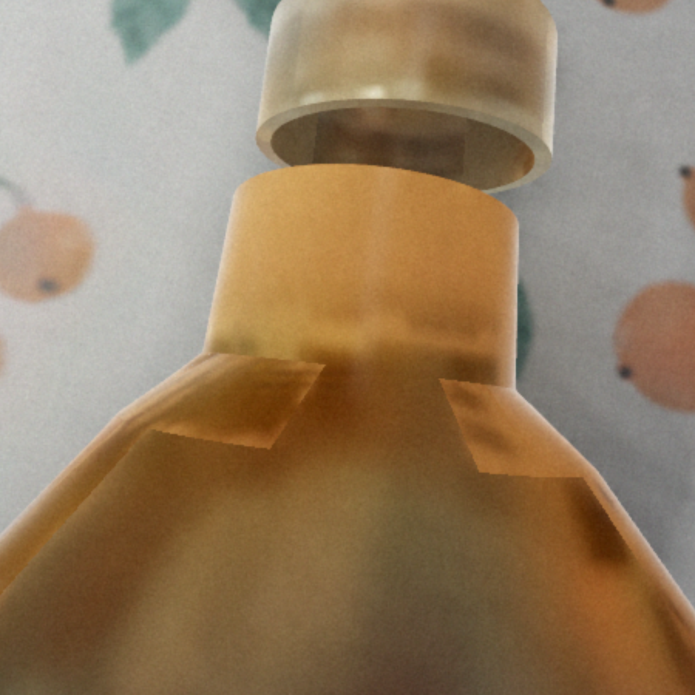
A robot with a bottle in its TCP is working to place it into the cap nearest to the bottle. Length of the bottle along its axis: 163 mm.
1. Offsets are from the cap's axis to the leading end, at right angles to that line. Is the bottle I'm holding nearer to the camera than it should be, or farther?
It's nearer than it should be.

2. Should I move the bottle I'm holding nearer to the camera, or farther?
I should move it farther.

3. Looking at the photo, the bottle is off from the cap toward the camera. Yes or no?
Yes

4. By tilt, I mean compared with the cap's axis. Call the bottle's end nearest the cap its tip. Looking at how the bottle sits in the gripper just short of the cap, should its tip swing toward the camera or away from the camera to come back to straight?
Its tip should swing 8° toward the camera.

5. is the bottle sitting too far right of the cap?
no

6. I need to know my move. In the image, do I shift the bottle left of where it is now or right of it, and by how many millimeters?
Right of it, 2.6 mm

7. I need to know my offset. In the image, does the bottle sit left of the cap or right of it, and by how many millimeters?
Left of it, 2.6 mm
